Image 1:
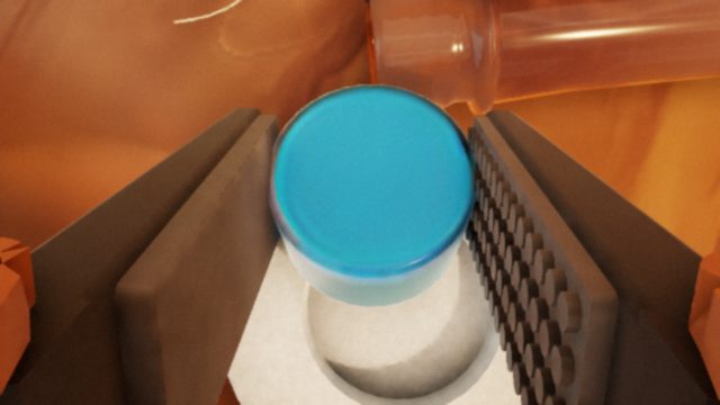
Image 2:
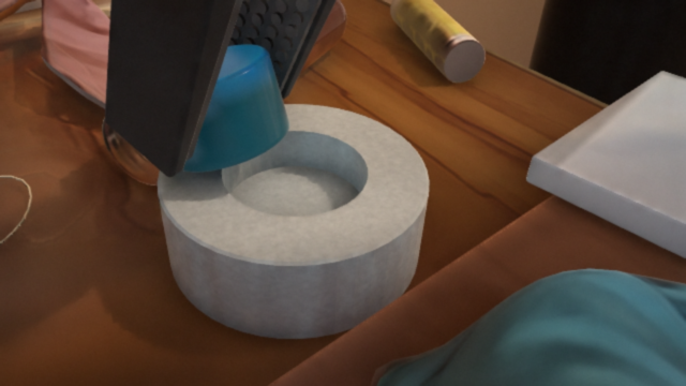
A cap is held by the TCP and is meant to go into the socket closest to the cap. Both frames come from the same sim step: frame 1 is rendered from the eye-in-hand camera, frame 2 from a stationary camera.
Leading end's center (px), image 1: (372, 219)
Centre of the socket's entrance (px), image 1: (403, 309)
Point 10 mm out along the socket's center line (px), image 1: (406, 314)
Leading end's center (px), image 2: (229, 141)
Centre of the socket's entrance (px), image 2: (295, 169)
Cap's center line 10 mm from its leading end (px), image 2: (217, 106)
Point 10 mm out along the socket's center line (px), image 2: (295, 137)
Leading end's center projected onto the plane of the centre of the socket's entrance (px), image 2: (231, 159)
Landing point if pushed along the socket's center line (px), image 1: (371, 221)
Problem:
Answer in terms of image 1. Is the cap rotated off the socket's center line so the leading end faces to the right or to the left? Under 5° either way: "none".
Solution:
none
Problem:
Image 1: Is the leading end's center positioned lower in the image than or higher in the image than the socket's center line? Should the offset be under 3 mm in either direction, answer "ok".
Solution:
Higher
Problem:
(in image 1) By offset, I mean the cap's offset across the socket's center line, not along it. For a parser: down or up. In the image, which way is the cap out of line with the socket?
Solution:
up
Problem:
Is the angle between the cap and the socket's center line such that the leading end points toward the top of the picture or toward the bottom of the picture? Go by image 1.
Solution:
Down
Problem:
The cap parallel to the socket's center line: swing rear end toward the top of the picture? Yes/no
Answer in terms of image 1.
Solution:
No
